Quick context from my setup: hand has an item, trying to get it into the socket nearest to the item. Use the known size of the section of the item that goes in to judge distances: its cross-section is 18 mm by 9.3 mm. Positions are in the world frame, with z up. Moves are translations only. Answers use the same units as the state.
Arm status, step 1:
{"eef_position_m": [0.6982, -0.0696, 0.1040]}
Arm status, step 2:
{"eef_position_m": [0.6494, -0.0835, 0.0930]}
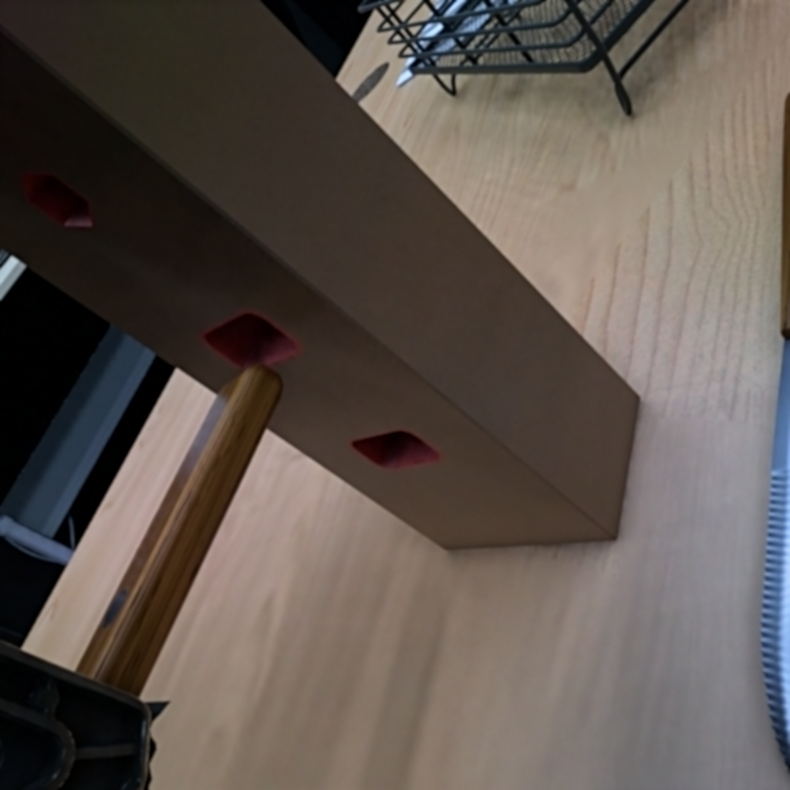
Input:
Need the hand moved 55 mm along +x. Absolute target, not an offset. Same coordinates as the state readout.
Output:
[0.7044, -0.0835, 0.0930]
